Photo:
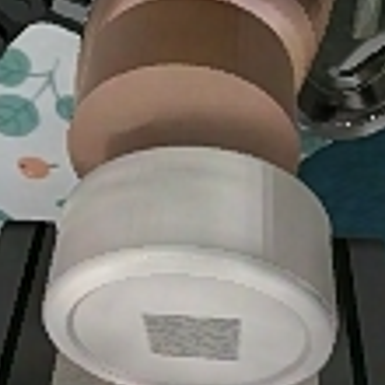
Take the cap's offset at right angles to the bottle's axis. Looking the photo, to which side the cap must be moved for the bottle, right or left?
Left
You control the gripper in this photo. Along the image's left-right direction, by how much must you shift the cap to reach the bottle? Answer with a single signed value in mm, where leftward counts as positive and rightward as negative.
+3 mm
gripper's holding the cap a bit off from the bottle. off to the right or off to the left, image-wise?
to the right
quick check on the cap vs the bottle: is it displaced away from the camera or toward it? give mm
away from the camera, 8 mm
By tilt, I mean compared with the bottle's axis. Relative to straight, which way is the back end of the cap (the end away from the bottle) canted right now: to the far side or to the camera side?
Far side
